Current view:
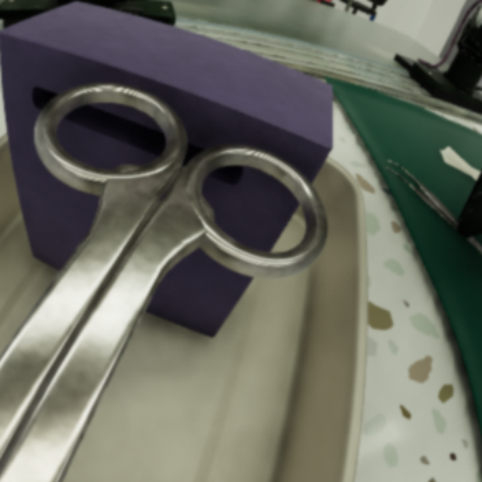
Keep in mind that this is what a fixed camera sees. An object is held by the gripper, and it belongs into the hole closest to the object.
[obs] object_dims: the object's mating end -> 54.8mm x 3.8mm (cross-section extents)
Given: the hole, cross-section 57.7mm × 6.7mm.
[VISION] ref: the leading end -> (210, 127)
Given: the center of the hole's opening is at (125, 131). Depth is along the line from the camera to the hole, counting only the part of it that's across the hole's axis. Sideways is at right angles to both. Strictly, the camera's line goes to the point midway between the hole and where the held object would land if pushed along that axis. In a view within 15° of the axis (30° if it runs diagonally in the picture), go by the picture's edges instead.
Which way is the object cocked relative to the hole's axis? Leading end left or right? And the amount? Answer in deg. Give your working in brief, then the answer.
Leading end at (210, 127)
50 mm back along its center line: (63, 356)
If it were straight, that would be at (73, 361)
The difference has a component of 10.4 px left
At about 9.34 px/mm, that's 10.4 / 9.34 = 1.1 mm
Its tail end leans asin(1.1 / 50) = 1° that way, so its leading end points right
Final answer: 1° right
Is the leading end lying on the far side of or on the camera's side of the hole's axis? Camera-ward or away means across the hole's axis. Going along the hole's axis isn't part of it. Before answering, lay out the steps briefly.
Leading end at (210, 127), hole at (125, 131)
Gap along the axis ≈ 2.5 mm
Pushed straight in, it lands at (213, 121)
Its miss has a component of 63.8 px towards the camera
Scale that way ≈ 3.65 px/mm
Offset = 63.8 / 3.65 = 17.5 mm
Final answer: camera's side
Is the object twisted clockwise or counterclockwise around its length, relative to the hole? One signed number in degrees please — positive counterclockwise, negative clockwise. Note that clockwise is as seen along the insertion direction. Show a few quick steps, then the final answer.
Across its leading end, its midline runs from (125, 86) to (298, 172)
Matched to the hole, that would run from (124, 94) to (302, 165)
So it's rolled about 5° clockwise
Final answer: -5
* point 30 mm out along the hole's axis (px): (48, 216)
